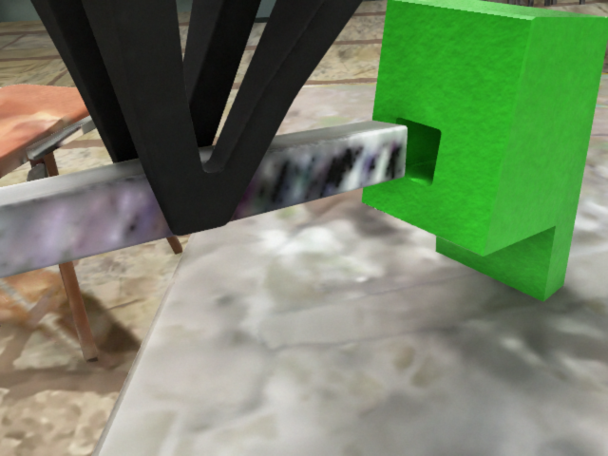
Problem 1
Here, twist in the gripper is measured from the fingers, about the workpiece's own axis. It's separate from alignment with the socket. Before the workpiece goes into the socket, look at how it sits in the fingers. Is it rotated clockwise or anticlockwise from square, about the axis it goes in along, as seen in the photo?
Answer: It's rotated anticlockwise from square.

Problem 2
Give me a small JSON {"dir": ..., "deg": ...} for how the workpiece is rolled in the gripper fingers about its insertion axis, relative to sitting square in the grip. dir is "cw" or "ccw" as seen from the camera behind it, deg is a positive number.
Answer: {"dir": "ccw", "deg": 8}

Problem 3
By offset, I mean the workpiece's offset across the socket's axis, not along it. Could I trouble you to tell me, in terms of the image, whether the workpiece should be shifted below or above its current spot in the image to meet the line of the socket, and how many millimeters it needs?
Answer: Below, 2.6 mm

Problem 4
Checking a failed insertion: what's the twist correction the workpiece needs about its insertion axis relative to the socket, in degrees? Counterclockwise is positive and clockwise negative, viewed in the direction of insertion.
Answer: -7°

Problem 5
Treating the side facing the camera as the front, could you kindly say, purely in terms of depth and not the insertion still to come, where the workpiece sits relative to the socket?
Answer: Behind it

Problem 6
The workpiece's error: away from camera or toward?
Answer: Away from the camera.

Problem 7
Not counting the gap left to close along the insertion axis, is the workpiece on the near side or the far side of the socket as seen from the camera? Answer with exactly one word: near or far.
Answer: far
